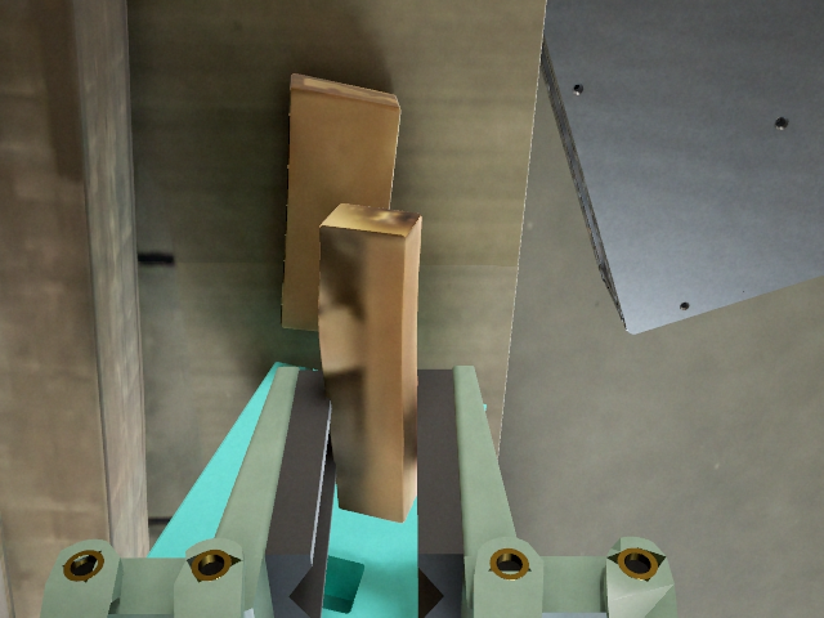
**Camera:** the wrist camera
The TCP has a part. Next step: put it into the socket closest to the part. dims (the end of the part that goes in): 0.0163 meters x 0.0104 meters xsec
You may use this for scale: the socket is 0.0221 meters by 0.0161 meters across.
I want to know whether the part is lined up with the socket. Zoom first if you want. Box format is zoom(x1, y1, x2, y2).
zoom(180, 118, 680, 618)
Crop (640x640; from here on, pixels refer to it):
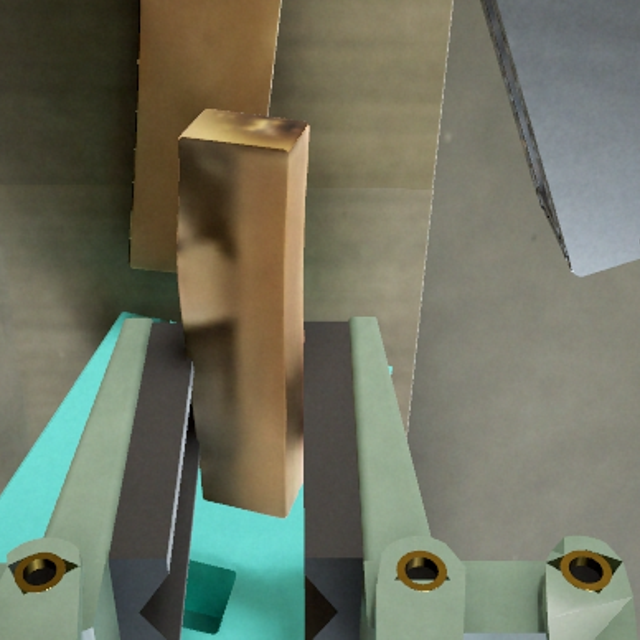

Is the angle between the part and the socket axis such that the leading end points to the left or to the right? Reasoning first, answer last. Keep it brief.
Leading end at (254, 491)
50 mm back along its center line: (244, 255)
If it were straight, that would be at (278, 247)
The difference has a component of 33.8 px to the left
At about 6.57 px/mm, that's 33.8 / 6.57 = 5.1 mm
Its back end leans asin(5.1 / 50) = 6° that way, so its leading end points to the right
Answer: right

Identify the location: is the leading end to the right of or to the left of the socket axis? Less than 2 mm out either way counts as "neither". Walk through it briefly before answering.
Leading end at (254, 491), socket at (171, 588)
Gap along the axis ≈ 25.0 mm
Pushed straight in, it lands at (244, 591)
Its miss has a component of 72.4 px to the right
Scale that way ≈ 5.35 px/mm
Offset = 72.4 / 5.35 = 13.5 mm
Answer: right

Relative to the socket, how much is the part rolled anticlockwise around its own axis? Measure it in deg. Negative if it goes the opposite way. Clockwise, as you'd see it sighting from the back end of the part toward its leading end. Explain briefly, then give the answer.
Across its leading end, its midline runs from (212, 480) to (297, 503)
Matched to the socket, that would run from (210, 484) to (298, 498)
So it's rolled about 8° clockwise
Answer: -8

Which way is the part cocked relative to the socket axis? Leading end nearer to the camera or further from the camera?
further

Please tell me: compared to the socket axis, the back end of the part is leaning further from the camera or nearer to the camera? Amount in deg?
3° nearer

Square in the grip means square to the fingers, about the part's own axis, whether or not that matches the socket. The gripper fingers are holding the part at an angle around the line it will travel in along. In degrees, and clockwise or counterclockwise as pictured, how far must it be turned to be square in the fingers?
20 degrees, counterclockwise

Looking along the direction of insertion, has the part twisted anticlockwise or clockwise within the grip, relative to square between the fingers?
clockwise

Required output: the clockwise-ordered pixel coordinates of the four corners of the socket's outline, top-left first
(130, 545), (239, 570), (216, 636), (100, 607)

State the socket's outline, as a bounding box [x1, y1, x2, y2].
[100, 545, 239, 636]

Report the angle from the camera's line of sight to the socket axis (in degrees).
42
